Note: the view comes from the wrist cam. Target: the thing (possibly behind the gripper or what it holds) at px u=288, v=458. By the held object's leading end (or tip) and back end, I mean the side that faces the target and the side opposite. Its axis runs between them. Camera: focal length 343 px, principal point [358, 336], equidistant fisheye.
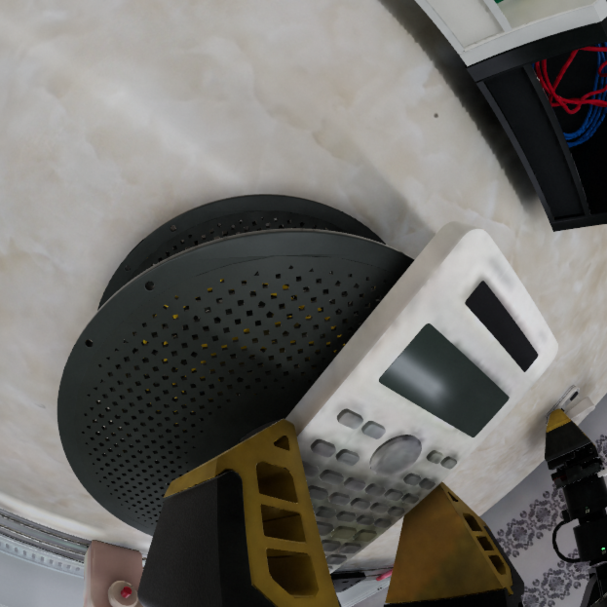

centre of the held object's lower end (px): [368, 448]
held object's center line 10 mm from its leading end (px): [378, 466]
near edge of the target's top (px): [189, 249]
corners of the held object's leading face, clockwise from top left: [453, 210], [543, 337], [321, 560], [184, 535]
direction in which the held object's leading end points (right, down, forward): [-0.35, -0.44, 0.83]
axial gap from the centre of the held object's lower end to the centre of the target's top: 20.1 mm
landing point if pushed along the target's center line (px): [349, 412]
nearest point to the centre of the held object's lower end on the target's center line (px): [301, 495]

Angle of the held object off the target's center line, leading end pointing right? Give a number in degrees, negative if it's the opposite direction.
0

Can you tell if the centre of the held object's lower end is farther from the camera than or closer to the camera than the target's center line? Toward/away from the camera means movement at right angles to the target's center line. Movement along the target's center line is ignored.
closer

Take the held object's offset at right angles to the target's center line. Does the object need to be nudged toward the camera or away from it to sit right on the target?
Away from it

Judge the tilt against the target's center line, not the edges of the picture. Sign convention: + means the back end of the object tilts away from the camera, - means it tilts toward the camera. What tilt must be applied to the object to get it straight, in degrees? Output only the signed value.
+6

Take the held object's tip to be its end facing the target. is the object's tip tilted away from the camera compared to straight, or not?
yes
